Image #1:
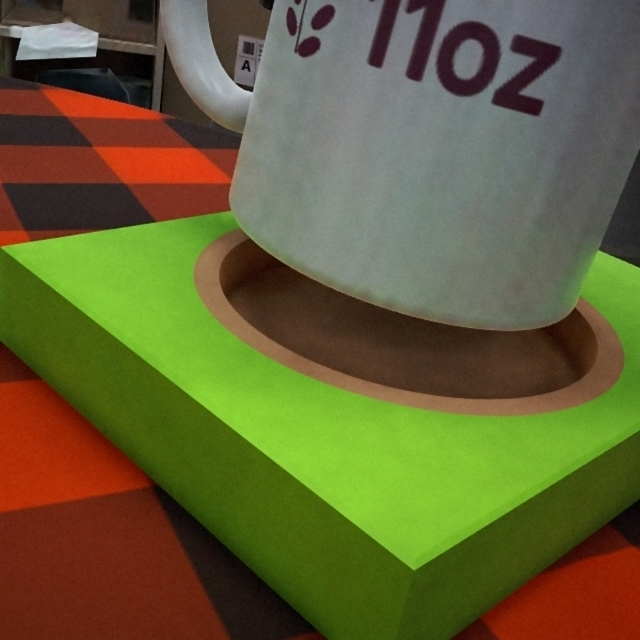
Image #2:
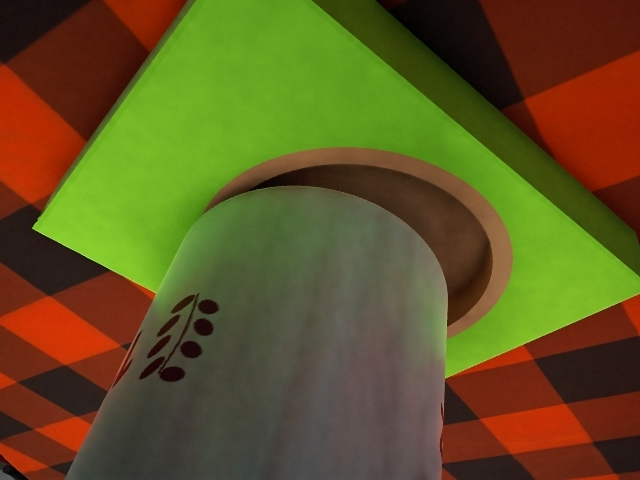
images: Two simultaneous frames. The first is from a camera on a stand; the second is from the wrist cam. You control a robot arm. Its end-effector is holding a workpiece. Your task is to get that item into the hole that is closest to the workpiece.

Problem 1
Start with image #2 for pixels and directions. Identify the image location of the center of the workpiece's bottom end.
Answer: [310, 289]
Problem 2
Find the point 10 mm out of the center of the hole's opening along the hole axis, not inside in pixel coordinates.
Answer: [346, 295]
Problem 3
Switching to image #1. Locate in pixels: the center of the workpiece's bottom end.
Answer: [398, 251]
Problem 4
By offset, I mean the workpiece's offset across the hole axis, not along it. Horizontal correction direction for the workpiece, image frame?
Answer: right
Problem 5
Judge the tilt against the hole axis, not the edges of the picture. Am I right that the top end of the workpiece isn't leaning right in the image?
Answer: No
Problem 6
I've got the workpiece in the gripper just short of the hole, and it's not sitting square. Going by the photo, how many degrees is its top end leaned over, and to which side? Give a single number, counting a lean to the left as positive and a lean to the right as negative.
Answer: -5.4°
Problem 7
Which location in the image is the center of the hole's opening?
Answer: [407, 296]
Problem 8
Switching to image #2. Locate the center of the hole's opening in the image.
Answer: [349, 269]
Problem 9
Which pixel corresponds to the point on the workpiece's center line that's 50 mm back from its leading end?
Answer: [276, 434]
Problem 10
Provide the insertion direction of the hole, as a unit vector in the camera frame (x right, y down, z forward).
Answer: [0.11, -0.73, 0.67]
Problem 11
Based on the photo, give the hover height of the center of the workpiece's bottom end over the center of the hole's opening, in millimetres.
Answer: 6.1 mm
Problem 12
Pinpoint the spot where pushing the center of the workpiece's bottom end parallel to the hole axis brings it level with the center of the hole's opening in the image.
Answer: [312, 273]
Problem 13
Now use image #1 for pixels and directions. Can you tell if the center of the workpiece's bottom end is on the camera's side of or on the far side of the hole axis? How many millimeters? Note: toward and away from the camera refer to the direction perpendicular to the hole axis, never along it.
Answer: Far side, 11.3 mm
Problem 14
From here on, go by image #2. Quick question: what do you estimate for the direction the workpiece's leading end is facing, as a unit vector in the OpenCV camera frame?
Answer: [0.16, -0.66, 0.73]
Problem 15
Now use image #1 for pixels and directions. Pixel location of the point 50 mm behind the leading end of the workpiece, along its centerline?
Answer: [468, 35]
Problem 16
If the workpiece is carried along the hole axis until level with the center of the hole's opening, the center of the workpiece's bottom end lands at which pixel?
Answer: [393, 274]
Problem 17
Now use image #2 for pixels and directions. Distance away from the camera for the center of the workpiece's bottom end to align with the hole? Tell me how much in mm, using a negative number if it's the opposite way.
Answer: -4.3
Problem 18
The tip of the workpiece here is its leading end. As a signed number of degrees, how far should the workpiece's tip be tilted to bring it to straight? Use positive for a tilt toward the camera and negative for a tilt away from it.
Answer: +5.4°
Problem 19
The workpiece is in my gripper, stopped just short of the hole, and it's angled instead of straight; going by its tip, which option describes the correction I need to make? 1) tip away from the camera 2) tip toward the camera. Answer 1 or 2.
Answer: 2
